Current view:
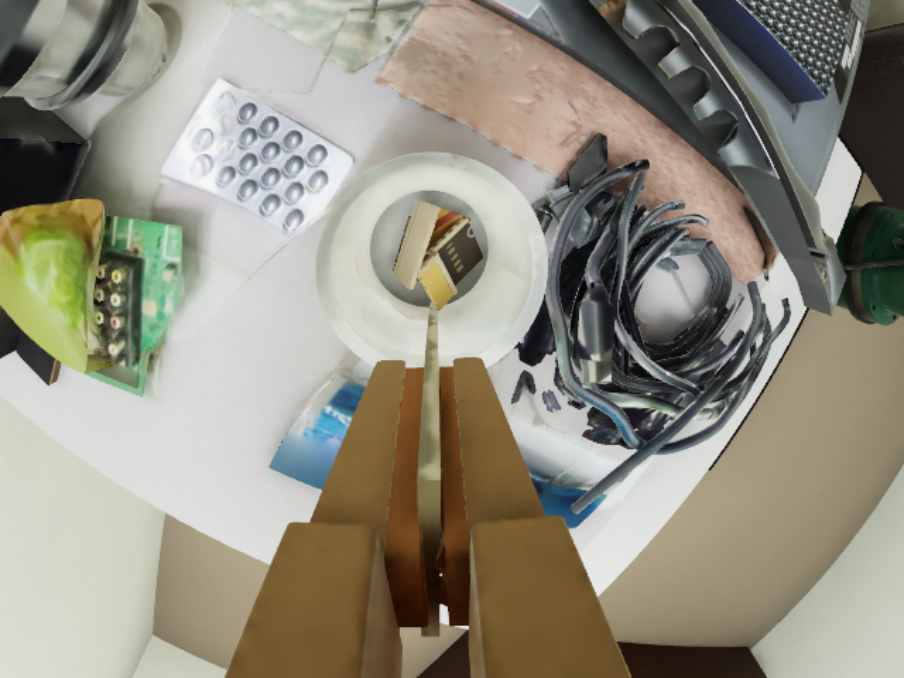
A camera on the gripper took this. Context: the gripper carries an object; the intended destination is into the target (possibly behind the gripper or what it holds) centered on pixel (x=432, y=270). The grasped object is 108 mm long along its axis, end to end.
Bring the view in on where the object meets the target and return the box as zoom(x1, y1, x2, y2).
zoom(260, 20, 780, 540)
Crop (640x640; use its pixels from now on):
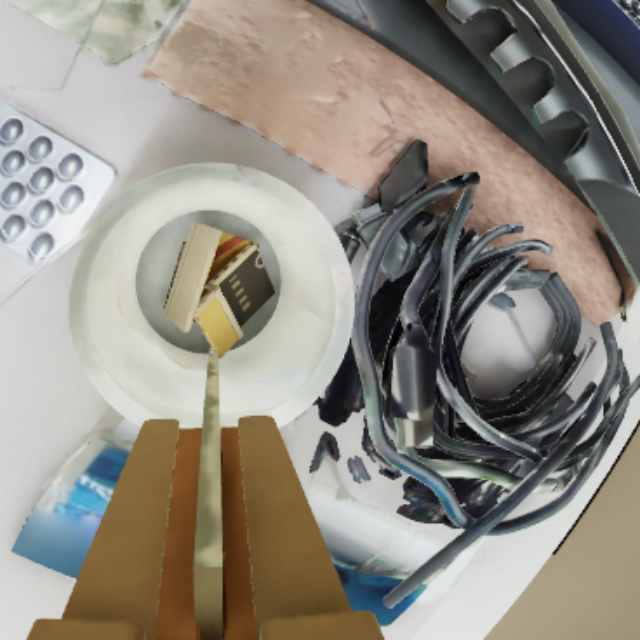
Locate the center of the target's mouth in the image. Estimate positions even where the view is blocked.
[211, 309]
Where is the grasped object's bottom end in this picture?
[214, 349]
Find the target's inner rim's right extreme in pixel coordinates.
[350, 308]
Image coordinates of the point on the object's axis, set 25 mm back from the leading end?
[213, 372]
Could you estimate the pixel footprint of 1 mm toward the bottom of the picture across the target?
3.5
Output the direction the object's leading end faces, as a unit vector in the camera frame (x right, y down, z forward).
[-0.04, -0.28, 0.96]
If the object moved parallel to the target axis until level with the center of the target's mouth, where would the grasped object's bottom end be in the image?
[212, 338]
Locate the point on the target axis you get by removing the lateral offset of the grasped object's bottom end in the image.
[212, 316]
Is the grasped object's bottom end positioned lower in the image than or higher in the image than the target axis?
Lower
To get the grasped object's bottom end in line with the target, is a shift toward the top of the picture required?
Yes
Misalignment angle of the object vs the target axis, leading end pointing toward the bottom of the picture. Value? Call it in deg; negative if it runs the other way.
1
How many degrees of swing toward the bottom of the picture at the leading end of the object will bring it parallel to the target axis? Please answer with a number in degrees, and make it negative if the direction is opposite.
-1
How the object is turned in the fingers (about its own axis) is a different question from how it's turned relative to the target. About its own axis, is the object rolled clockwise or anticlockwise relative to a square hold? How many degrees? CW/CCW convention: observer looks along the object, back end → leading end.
Clockwise, 2 degrees
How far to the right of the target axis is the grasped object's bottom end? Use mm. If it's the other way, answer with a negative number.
0.2
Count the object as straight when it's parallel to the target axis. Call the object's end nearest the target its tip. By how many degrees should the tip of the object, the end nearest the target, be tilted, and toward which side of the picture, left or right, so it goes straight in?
2° to the left
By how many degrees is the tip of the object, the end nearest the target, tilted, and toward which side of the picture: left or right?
2° to the right
